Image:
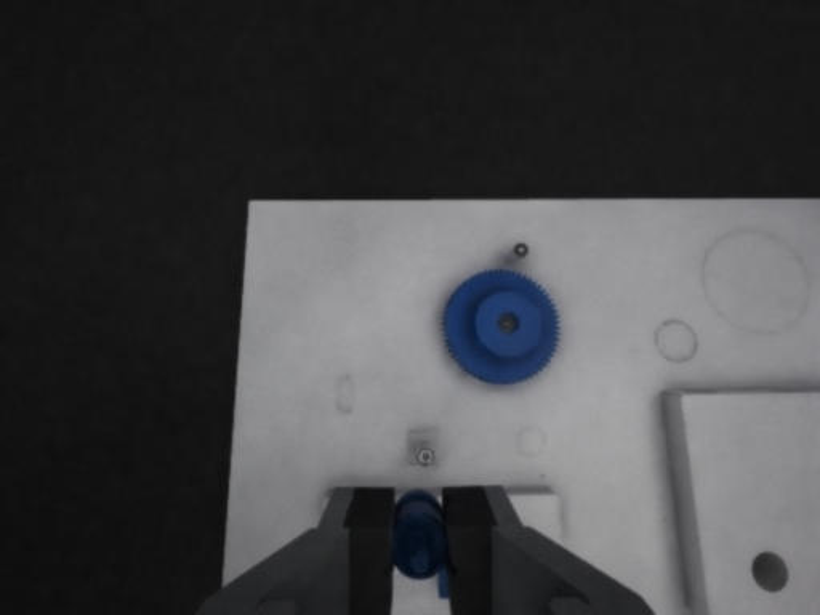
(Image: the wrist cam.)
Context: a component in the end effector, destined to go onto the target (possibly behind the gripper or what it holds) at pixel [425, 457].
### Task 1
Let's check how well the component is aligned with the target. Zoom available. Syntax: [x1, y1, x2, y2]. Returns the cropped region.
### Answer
[310, 375, 550, 615]
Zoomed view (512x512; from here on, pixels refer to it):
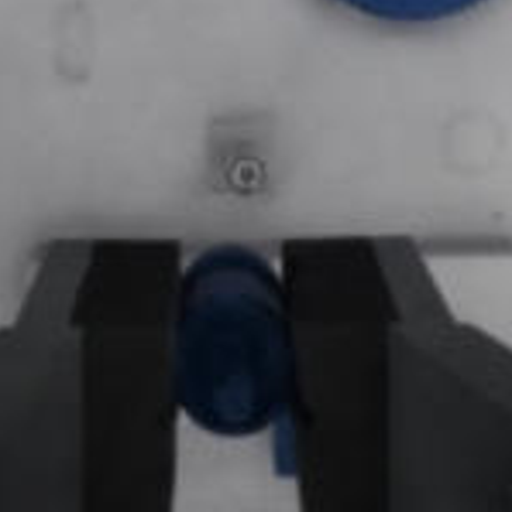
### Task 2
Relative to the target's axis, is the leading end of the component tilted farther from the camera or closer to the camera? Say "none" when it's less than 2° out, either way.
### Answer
farther
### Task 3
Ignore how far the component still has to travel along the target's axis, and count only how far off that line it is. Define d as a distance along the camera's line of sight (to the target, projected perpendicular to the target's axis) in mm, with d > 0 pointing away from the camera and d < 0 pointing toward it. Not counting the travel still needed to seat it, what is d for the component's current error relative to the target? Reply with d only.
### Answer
-5.6
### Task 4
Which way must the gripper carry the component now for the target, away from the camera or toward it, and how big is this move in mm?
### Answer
Away from the camera, 5.6 mm.
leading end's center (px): (229, 307)
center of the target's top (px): (247, 176)
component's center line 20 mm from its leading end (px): (232, 388)
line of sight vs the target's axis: 16.6°
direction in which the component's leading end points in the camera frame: [0.01, 0.24, 0.97]
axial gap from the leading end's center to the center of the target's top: 69.2 mm
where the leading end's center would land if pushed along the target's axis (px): (219, 154)
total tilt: 5.6°
